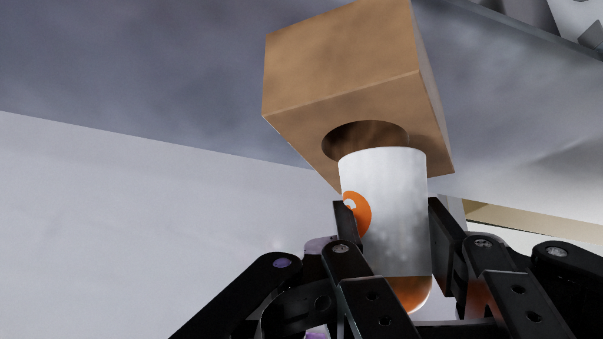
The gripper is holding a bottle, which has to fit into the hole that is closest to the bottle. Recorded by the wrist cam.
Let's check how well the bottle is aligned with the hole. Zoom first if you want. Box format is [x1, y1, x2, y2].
[230, 49, 520, 339]
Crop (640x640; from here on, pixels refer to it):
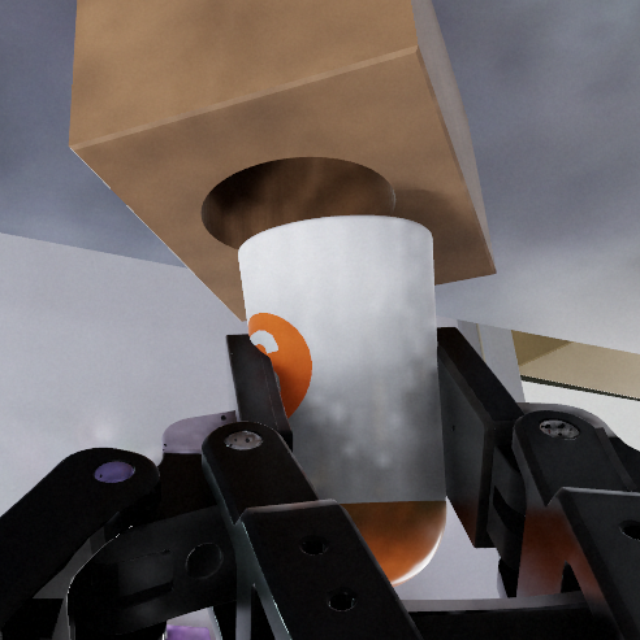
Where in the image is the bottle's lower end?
x=333, y=244
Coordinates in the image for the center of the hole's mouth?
x=297, y=211
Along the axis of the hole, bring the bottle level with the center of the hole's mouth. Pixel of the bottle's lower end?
x=329, y=208
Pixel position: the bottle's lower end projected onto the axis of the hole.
x=299, y=247
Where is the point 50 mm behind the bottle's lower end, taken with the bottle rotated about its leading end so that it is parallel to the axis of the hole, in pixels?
x=360, y=521
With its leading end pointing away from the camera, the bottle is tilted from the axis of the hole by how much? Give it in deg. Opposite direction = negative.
-12.2
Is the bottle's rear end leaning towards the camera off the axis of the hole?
No
